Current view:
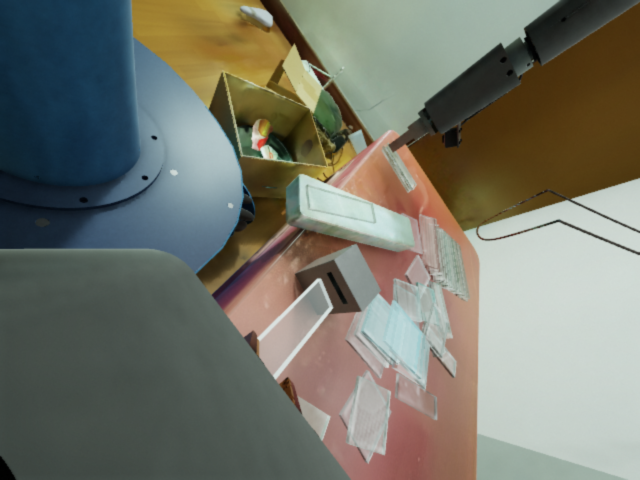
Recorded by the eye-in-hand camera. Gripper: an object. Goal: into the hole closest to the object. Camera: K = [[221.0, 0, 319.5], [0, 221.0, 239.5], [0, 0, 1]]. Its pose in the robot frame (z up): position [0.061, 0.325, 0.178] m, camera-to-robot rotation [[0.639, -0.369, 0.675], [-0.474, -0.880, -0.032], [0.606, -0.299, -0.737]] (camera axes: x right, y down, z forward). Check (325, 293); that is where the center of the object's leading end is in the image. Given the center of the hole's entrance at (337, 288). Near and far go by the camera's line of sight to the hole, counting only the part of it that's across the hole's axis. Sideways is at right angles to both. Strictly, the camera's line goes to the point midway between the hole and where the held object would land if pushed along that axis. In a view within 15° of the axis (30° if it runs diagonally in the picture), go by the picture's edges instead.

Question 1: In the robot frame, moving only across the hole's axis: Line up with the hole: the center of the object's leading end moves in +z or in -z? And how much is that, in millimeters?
1.1 mm +z

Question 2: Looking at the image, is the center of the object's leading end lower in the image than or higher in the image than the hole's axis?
Higher

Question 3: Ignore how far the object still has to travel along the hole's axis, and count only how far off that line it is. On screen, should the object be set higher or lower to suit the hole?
lower

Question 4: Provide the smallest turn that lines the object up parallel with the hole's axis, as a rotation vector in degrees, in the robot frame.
[0, -1, -6]

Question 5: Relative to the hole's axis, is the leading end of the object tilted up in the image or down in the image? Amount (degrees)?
6.2° up

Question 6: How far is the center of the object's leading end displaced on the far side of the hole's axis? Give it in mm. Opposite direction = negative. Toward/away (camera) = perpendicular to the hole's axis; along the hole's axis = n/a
0.2

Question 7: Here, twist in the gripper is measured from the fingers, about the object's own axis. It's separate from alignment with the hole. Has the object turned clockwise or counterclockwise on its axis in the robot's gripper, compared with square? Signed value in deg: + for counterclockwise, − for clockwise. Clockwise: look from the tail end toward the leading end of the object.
-16.2

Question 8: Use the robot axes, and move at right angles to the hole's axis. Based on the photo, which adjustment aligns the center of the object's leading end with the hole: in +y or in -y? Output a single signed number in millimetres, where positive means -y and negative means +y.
2.7

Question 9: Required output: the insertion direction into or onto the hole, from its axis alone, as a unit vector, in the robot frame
[1.00, 0.00, 0.00]

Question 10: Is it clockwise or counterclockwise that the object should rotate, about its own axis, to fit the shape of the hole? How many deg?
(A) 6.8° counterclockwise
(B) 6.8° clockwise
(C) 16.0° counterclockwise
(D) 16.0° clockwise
C

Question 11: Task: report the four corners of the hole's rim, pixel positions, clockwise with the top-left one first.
(326, 273), (330, 271), (348, 303), (343, 304)

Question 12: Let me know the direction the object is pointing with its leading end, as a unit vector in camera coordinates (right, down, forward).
[0.58, -0.46, 0.68]

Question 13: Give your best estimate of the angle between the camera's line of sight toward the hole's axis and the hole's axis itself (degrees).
51.1

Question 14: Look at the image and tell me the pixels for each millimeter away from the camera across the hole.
0.8

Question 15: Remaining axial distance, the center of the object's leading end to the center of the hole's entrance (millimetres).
11.9 mm

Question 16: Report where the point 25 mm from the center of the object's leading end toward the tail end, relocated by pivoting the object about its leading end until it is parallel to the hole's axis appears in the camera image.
(302, 312)

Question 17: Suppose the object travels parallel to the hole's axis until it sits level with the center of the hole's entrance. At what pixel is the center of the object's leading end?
(334, 285)
